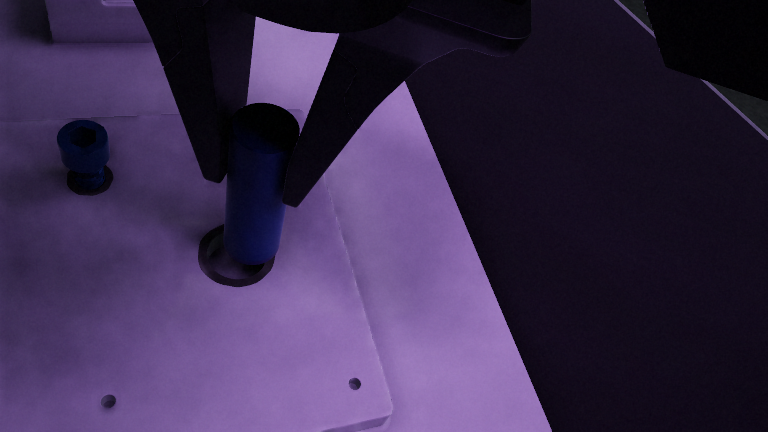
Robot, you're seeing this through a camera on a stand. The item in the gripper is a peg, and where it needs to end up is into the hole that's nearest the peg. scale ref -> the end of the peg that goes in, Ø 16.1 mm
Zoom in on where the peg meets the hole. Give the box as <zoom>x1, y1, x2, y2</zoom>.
<zoom>120, 100, 390, 370</zoom>
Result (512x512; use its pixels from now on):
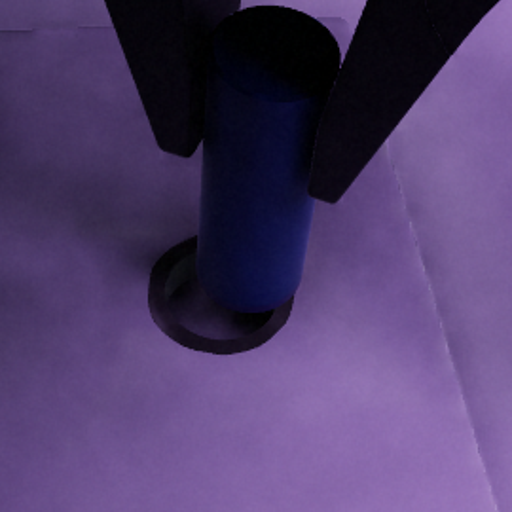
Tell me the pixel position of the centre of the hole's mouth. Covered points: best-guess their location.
(222, 290)
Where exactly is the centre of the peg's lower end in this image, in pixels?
(249, 269)
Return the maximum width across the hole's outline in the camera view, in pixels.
115
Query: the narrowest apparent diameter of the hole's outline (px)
95
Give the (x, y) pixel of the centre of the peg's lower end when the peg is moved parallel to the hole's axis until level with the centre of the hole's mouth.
(248, 278)
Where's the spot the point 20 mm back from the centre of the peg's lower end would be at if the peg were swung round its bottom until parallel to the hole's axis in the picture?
(261, 193)
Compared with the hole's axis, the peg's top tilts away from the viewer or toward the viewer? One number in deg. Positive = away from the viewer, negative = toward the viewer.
0.4
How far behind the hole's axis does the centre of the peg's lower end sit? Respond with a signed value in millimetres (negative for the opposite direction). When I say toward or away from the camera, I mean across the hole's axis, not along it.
2.9
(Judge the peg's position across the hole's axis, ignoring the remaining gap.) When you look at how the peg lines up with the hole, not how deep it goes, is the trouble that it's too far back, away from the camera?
Yes
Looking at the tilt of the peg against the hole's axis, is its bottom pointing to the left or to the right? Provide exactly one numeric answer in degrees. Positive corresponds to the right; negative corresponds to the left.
1.3
